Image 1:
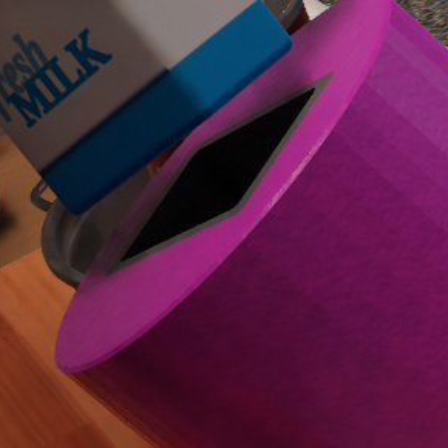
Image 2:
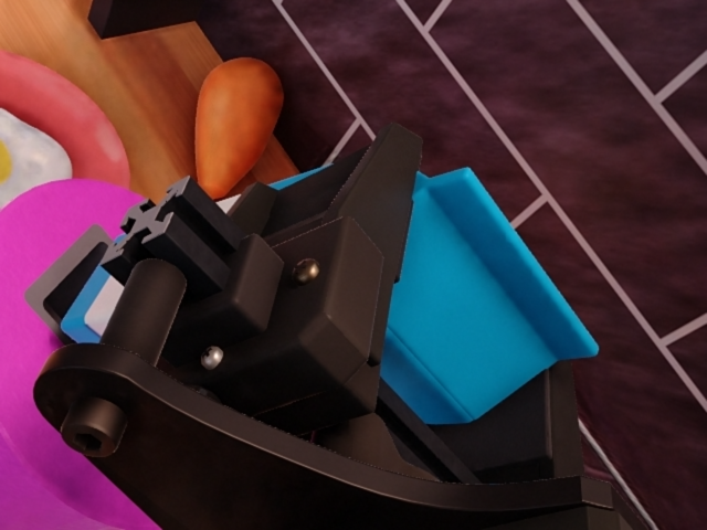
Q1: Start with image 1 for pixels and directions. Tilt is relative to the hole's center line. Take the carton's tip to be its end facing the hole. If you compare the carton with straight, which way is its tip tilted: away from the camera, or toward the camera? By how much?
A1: Toward the camera, 10 degrees
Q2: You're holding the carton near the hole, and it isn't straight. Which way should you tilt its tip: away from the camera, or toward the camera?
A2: away
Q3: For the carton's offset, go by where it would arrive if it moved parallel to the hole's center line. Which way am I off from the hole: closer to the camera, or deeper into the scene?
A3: Deeper into the scene.
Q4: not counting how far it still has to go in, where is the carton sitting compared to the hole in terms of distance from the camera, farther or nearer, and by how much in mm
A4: farther, 2 mm
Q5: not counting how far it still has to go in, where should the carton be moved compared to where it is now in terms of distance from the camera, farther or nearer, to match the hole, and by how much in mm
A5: nearer, 2 mm
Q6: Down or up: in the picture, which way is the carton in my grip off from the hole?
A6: up
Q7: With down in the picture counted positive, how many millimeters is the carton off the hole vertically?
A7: -2 mm
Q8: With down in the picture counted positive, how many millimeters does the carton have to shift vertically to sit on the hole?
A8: 2 mm
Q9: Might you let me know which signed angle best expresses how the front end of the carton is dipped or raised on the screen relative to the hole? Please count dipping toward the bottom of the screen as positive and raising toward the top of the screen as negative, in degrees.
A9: +10°
